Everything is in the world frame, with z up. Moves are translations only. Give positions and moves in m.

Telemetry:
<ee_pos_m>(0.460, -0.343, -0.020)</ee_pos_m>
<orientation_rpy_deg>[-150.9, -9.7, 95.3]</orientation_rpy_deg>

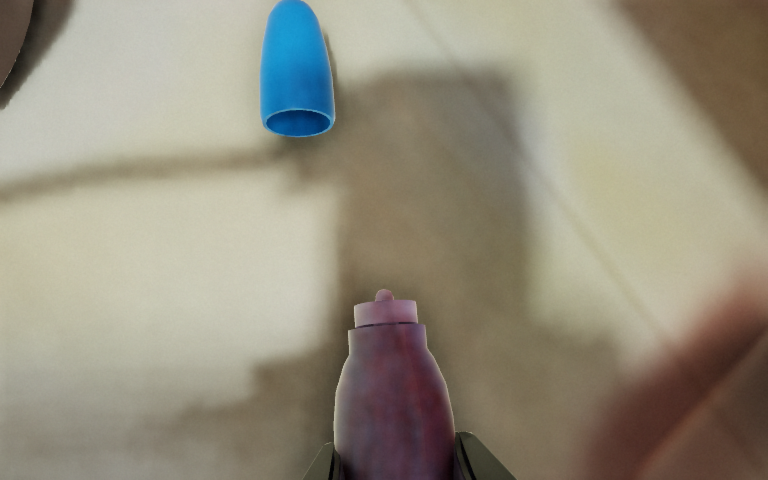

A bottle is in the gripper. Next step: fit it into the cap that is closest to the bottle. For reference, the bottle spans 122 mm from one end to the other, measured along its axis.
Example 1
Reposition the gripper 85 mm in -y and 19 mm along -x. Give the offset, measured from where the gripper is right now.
(-0.019, -0.085, 0.000)
